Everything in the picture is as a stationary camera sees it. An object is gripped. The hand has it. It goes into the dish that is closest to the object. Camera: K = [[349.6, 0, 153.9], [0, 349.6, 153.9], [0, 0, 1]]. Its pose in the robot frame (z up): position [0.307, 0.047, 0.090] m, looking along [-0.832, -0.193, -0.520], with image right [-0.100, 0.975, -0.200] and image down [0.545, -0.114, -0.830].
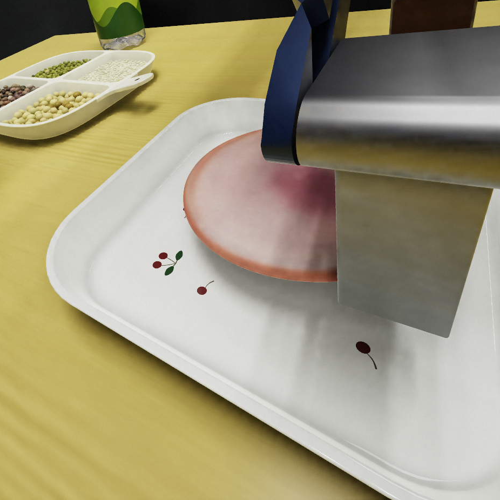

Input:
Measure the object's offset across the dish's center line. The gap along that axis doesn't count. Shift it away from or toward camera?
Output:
Away
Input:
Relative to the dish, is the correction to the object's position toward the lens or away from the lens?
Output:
Away from the lens
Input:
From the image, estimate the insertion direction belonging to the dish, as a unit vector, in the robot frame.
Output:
[0.00, 0.00, -1.00]
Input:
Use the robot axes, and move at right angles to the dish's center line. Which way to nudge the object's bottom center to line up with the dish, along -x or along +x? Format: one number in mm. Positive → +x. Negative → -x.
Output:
-3
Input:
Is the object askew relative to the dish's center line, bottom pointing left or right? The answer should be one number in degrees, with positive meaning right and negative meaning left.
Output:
3
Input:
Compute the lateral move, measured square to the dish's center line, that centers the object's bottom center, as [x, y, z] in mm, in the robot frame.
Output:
[-3.2, -5.0, 0.0]
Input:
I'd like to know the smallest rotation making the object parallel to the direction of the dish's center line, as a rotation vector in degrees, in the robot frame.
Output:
[-3, 1, 0]
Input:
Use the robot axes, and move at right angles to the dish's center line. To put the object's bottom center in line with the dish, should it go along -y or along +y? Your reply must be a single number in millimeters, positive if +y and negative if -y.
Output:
-5
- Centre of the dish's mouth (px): (282, 189)
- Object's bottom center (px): (298, 186)
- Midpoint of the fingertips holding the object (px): (402, 227)
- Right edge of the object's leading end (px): (444, 186)
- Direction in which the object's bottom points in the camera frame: [0.24, 0.84, 0.49]
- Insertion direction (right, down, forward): [0.20, 0.83, 0.52]
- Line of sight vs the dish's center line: 51 degrees
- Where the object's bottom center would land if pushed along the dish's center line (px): (298, 193)
